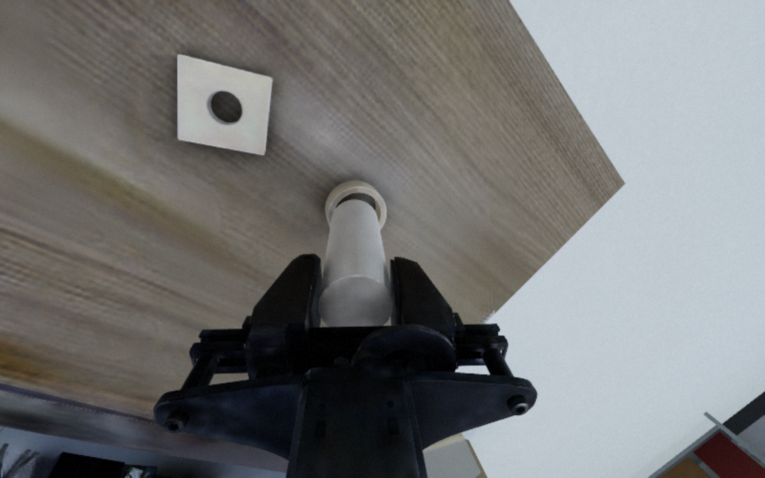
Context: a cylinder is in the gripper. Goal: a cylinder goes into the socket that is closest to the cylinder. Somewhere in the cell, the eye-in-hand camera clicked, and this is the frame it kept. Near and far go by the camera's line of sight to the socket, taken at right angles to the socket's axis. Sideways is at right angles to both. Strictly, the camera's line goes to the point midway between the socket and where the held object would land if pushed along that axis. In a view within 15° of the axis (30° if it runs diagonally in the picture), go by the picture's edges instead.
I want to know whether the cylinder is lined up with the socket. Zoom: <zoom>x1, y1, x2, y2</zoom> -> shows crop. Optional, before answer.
<zoom>240, 190, 440, 390</zoom>
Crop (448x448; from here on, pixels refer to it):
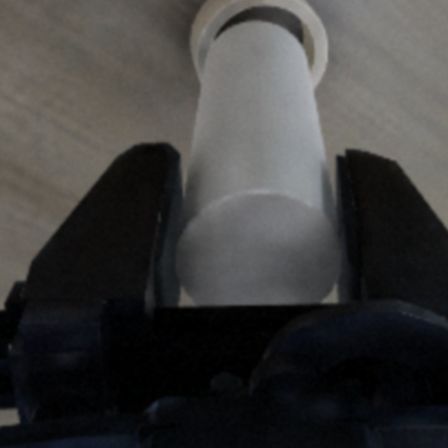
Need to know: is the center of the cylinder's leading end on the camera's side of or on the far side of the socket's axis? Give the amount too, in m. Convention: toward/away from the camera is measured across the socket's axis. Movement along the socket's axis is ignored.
Camera's side, 0.004 m
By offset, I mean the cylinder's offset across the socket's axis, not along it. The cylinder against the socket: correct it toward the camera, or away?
away
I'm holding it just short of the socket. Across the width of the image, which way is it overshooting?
To the left.
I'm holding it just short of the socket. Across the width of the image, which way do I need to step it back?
To the right.
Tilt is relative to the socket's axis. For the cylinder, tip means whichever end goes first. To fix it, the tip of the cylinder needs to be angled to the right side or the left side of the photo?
It needs to be angled to the left side.
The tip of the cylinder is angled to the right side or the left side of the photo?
It is angled to the right side.
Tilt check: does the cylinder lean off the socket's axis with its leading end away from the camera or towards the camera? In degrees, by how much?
Away, 5 degrees
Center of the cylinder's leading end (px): [256, 69]
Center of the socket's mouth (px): [263, 57]
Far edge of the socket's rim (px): [284, 100]
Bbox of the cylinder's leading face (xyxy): [204, 20, 307, 115]
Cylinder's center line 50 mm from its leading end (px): [257, 153]
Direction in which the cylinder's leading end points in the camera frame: [-0.08, -0.42, 0.90]
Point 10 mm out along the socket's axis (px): [270, 70]
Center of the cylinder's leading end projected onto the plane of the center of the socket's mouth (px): [248, 52]
